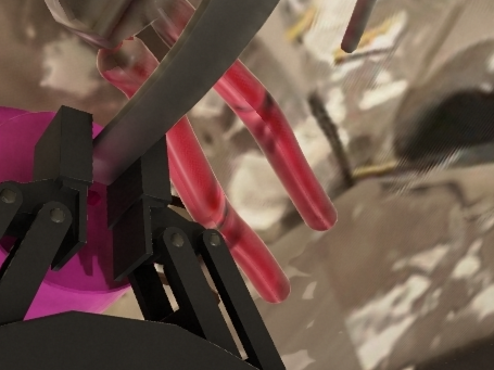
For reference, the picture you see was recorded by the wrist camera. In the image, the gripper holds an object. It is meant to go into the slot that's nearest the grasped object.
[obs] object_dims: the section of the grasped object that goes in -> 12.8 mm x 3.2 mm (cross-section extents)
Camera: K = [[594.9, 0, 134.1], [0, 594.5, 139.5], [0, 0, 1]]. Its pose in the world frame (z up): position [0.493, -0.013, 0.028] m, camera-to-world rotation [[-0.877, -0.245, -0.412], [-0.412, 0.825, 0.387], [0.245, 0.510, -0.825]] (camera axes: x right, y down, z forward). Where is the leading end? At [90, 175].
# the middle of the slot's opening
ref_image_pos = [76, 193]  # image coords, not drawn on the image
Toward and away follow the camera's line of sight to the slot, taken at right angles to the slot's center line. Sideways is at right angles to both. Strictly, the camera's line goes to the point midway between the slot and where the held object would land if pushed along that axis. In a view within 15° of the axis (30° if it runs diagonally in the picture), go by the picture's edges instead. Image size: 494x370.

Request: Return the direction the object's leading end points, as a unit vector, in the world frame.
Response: [-0.07, 0.88, -0.47]
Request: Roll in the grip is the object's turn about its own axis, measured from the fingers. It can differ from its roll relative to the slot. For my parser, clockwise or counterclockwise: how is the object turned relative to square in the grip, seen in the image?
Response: clockwise
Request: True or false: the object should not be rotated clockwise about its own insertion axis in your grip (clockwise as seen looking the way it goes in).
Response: True
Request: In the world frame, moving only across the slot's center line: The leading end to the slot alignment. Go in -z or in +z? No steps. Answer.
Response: -z
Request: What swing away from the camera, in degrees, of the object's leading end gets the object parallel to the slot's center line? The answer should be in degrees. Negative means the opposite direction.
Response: -7
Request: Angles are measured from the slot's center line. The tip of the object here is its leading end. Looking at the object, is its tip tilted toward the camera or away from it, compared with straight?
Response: away
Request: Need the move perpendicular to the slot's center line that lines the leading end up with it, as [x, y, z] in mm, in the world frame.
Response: [-1.8, -1.0, -2.5]
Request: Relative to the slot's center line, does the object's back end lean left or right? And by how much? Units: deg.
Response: 0 deg
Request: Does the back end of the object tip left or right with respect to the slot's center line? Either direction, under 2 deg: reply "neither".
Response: neither
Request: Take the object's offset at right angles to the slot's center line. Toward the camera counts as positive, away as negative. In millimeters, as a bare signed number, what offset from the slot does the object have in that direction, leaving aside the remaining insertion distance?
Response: 3
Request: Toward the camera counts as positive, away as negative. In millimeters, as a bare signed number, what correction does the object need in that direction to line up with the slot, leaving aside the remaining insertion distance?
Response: -3
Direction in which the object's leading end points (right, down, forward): [-0.42, 0.50, 0.76]
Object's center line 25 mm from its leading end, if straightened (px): [138, 115]
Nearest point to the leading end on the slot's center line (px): [96, 168]
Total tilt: 7 deg
